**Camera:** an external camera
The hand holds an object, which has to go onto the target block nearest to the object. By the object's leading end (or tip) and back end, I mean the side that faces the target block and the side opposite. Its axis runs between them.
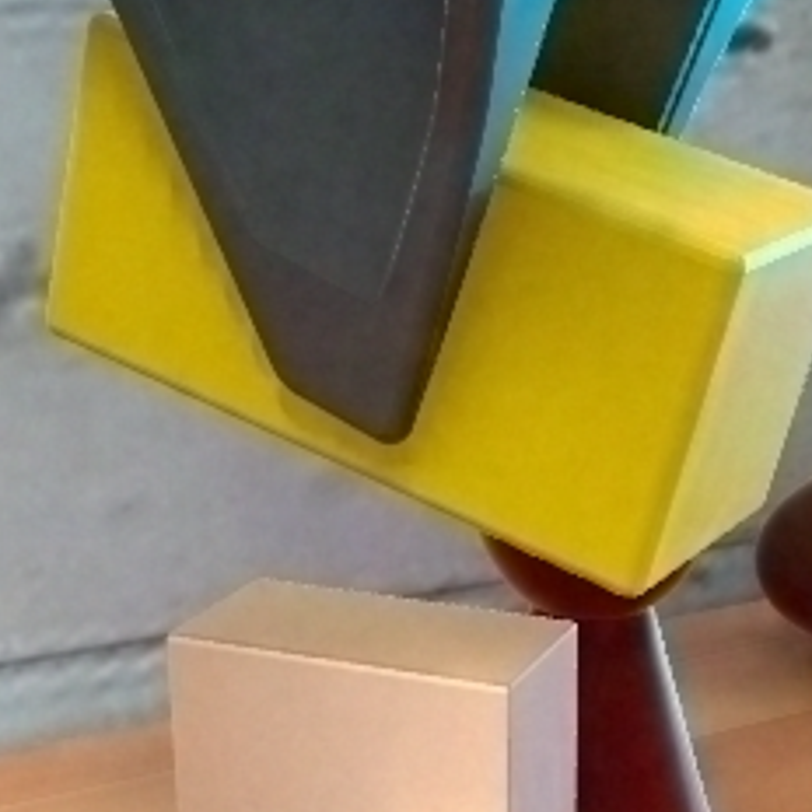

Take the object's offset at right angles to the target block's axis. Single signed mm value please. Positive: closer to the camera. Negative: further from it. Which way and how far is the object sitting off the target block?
-21
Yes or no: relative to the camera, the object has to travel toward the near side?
Yes
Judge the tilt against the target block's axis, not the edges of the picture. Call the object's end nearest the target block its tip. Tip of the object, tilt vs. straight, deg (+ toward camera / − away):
-8.3°
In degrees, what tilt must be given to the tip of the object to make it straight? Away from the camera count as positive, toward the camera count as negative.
-8.3°
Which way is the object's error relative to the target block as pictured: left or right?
Right
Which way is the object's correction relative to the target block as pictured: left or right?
Left
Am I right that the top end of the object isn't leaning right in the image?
No
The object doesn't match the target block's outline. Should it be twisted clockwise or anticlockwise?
anticlockwise
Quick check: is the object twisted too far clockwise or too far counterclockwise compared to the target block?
clockwise
